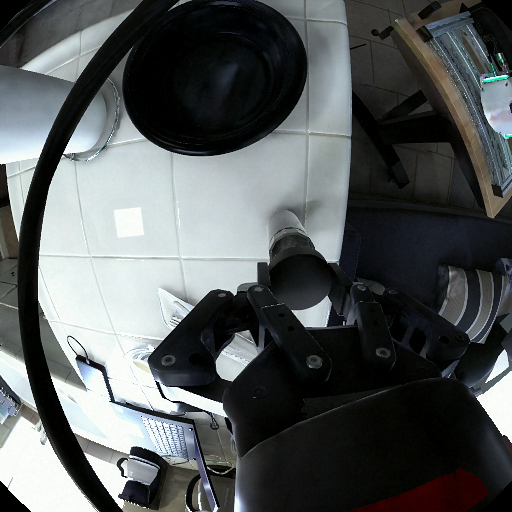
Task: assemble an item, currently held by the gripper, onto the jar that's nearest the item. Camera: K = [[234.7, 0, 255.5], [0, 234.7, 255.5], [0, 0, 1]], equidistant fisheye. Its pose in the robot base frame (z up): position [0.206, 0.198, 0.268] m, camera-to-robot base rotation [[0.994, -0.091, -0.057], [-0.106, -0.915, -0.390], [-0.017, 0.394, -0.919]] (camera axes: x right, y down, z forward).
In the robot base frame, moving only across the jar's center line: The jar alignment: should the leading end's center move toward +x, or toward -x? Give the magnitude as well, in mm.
0.6 mm +x

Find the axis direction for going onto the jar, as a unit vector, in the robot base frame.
[0.00, 0.00, -1.00]

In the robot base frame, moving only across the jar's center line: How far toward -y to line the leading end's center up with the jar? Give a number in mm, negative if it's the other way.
-1.6

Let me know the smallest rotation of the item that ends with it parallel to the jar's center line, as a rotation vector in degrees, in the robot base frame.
[-4, -1, 0]

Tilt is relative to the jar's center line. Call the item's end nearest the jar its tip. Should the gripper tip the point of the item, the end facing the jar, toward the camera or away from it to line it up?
Away from it

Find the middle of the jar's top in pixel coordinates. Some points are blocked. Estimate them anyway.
(292,254)

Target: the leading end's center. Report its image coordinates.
(297,274)

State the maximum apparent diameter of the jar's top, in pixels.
47

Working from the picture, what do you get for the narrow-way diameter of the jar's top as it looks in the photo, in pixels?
43

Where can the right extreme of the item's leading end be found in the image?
(327,265)

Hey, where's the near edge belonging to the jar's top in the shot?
(285,233)

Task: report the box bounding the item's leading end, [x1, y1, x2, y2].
[265, 245, 328, 300]

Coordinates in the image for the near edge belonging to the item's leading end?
(288,247)

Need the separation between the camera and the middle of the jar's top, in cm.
19.6 cm

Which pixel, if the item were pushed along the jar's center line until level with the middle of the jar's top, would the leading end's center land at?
(291,256)
